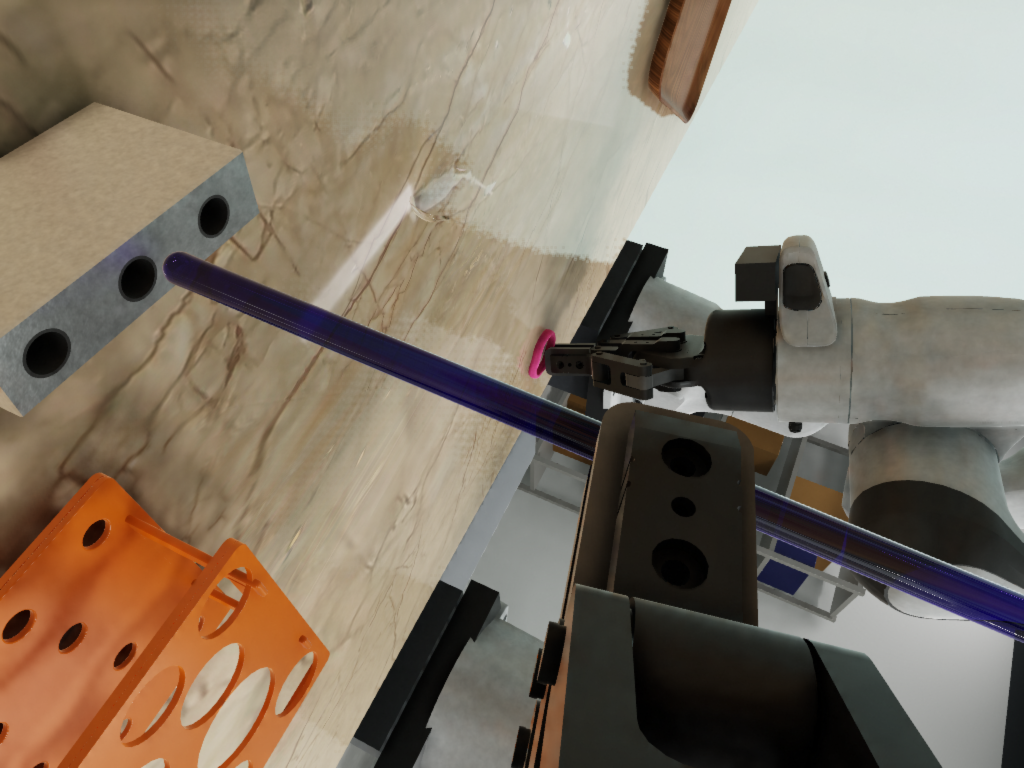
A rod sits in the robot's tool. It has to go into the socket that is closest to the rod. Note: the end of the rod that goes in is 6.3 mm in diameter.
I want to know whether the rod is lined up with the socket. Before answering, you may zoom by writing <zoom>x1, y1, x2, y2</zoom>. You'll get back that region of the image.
<zoom>70, 140, 300, 370</zoom>
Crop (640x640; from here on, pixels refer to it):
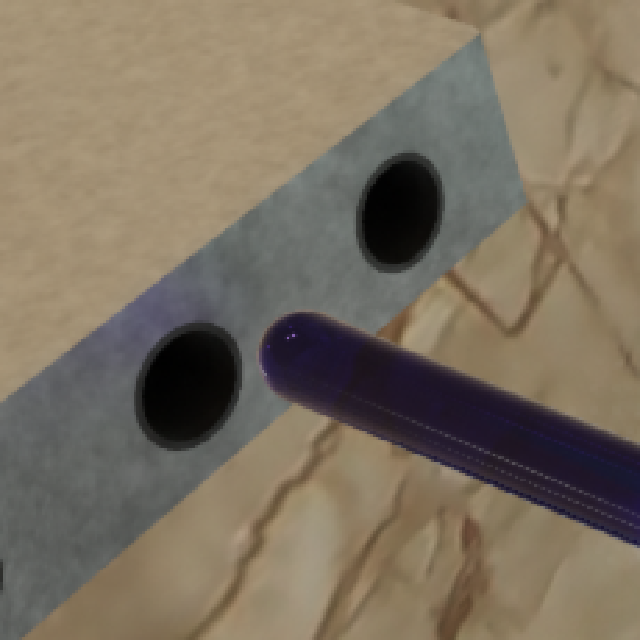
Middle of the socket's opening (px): (190, 386)
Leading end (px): (272, 343)
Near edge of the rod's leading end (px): (244, 331)
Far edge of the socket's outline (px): (230, 401)
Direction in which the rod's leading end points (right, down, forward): [-0.90, -0.36, 0.25]
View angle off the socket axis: 48°
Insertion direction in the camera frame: [-0.90, -0.35, 0.26]
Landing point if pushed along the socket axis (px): (246, 333)
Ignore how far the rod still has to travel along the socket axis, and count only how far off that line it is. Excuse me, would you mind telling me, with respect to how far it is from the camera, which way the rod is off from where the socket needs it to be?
Too far from the camera
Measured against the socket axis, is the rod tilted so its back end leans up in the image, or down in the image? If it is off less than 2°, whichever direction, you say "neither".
neither
